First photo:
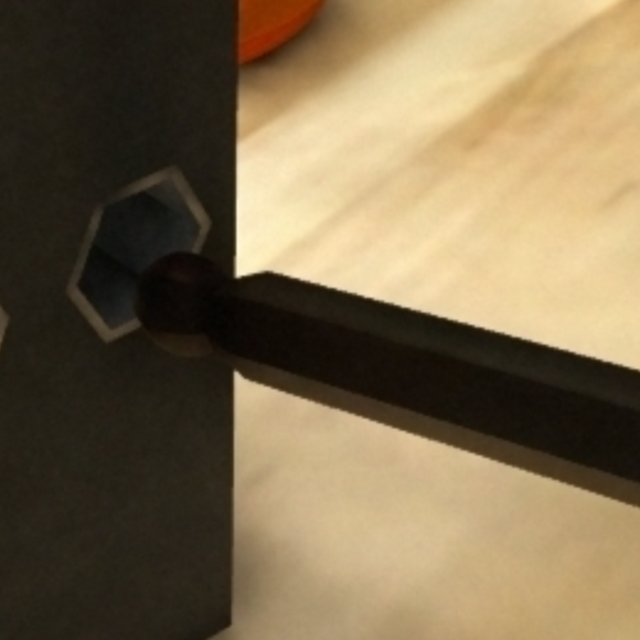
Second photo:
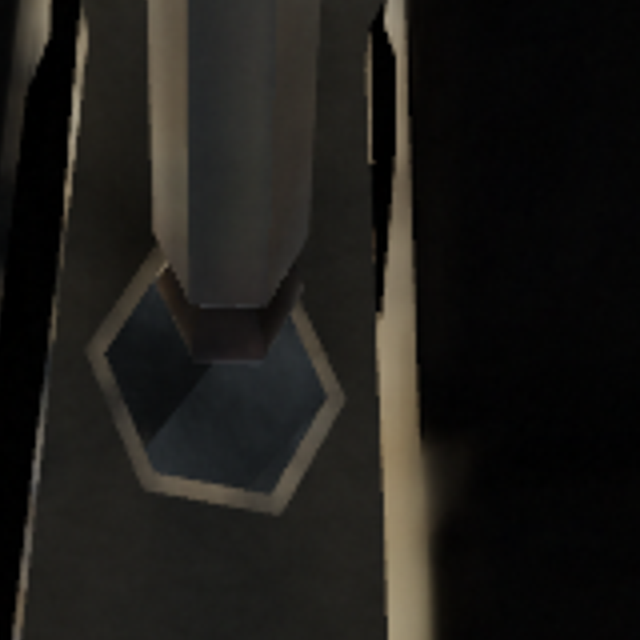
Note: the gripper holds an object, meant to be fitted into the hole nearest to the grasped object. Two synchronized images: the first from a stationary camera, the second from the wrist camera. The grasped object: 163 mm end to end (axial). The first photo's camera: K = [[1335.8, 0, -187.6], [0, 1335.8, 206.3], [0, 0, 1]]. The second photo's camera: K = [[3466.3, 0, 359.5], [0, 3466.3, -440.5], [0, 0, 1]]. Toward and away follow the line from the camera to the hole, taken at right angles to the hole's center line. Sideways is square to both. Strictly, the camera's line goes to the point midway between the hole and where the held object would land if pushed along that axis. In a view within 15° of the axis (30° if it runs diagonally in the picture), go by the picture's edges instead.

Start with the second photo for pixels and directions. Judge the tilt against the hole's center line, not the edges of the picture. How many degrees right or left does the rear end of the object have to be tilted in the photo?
15° right.
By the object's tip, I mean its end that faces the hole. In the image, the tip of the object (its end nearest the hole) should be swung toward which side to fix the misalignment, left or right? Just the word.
left
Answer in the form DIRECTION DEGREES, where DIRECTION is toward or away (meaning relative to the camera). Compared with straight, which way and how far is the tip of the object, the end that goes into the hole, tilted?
away 13
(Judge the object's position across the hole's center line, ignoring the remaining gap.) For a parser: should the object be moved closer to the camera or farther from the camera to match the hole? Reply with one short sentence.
It should be moved closer to the camera.
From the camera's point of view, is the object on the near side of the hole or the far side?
The far side.
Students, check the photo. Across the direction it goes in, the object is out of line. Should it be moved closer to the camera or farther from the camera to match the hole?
Closer
